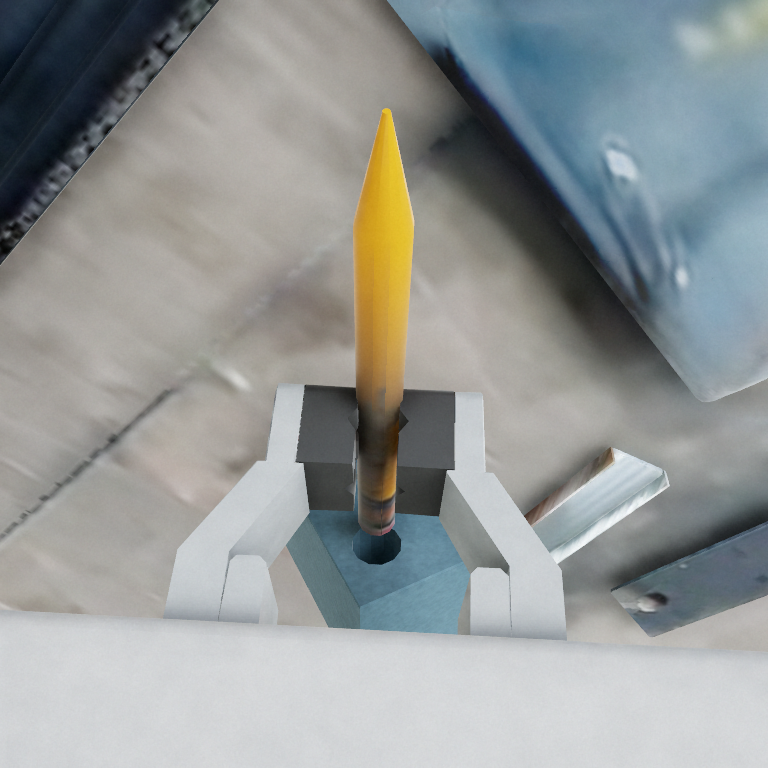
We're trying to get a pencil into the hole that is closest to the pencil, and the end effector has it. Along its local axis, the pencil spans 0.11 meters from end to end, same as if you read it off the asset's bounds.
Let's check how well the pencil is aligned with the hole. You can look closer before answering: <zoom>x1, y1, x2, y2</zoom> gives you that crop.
<zoom>270, 410, 460, 600</zoom>
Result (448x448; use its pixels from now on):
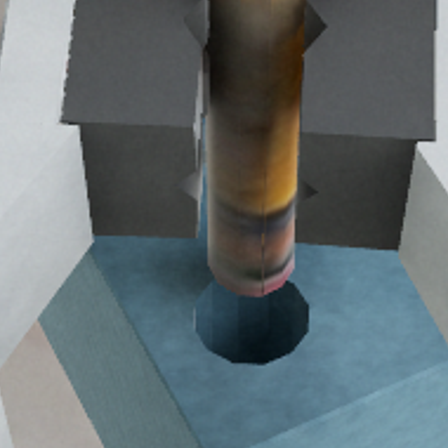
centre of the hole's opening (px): [251, 316]
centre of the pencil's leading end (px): [251, 265]
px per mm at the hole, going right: 10.5
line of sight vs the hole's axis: 37°
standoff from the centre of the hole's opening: 3.1 mm
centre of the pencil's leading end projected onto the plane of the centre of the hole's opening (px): [251, 285]
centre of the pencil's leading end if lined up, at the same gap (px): [251, 295]

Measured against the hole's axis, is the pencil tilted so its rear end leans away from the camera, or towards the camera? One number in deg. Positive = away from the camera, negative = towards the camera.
-13

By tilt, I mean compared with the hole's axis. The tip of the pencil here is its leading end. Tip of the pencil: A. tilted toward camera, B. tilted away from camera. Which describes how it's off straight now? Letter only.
B

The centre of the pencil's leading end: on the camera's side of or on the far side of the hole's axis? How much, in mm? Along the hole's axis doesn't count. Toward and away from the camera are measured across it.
far side, 3.6 mm

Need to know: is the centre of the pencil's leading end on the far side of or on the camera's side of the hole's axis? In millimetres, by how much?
far side, 3.6 mm

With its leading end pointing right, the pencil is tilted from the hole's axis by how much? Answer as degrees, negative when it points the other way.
0
